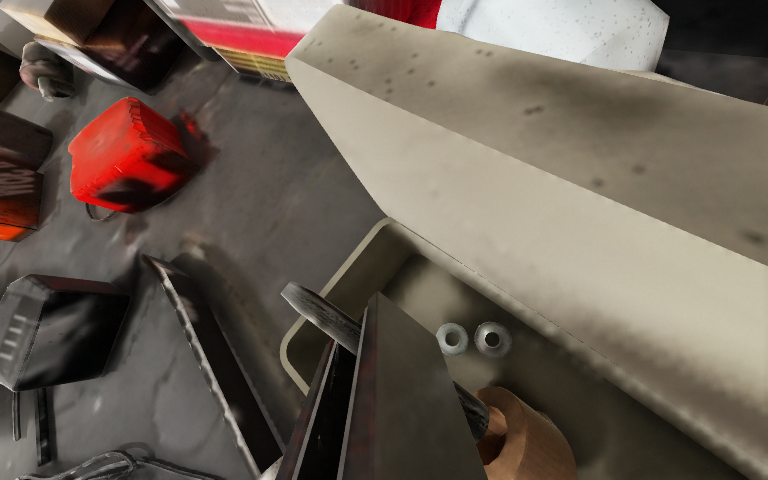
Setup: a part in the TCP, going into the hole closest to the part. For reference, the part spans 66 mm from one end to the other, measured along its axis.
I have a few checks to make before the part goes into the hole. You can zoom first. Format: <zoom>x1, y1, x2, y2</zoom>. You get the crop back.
<zoom>440, 370, 550, 480</zoom>
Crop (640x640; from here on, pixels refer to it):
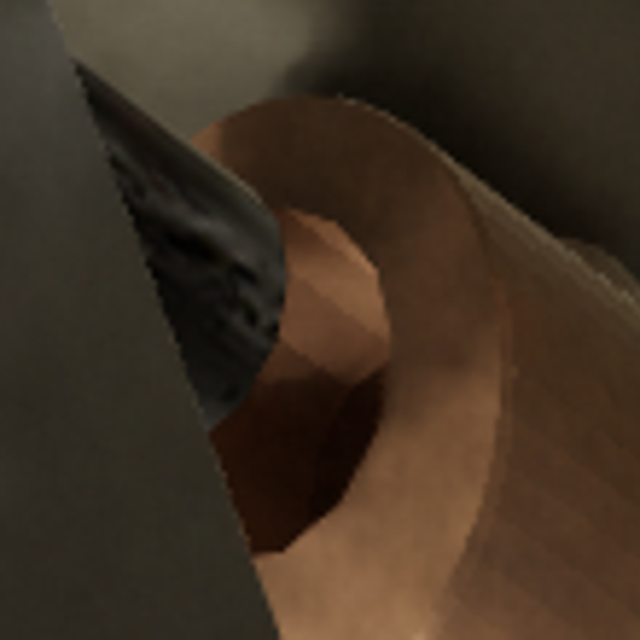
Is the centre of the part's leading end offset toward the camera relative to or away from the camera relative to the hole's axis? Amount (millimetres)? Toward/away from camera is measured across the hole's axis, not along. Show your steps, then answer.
Leading end at (183, 308), hole at (254, 373)
Gap along the axis ≈ 8.1 mm
Pushed straight in, it lands at (299, 393)
Its miss has a component of 50.9 px toward the camera
Scale that way ≈ 15.68 px/mm
Offset = 50.9 / 15.68 = 3.2 mm
=> Toward, 3.2 mm
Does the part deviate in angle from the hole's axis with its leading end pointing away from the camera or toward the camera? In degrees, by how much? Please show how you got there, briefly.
Leading end at (183, 308)
10 mm back along its center line: (35, 198)
If it were straight, that would be at (35, 199)
The difference has a component of 0.9 px away from the camera
At about 12.83 px/mm, that's 0.9 / 12.83 = 0.1 mm
Its back end leans asin(0.1 / 10) = 1° that way, so its leading end points toward the camera
=> Toward, 1°
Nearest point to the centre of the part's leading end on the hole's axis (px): (141, 290)
